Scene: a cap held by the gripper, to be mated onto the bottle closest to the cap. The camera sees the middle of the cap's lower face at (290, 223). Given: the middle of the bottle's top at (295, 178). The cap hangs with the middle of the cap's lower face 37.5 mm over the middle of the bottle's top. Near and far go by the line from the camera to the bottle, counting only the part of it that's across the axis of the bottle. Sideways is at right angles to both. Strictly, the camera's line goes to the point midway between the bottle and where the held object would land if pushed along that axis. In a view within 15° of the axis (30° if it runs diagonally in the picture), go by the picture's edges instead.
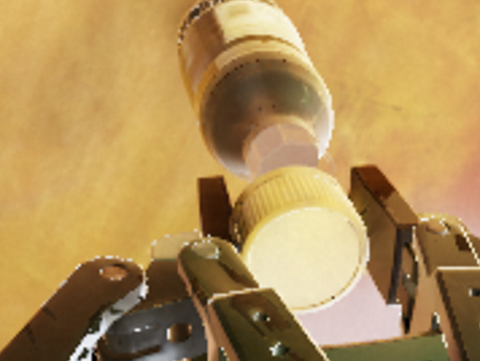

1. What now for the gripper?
Move the cap 6 mm to the right and 8 mm away from the viewer. Then slide it straight on.
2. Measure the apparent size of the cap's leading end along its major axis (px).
125 px
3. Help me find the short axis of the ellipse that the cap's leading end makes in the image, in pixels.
107 px
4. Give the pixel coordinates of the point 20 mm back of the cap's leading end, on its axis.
(306, 263)
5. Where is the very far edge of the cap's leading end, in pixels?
(309, 271)
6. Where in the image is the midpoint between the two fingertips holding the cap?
(285, 204)
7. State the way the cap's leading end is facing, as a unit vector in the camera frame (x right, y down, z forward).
[-0.03, -0.39, 0.92]
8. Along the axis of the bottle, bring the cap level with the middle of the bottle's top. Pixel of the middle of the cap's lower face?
(269, 165)
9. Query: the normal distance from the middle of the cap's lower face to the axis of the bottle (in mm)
10 mm
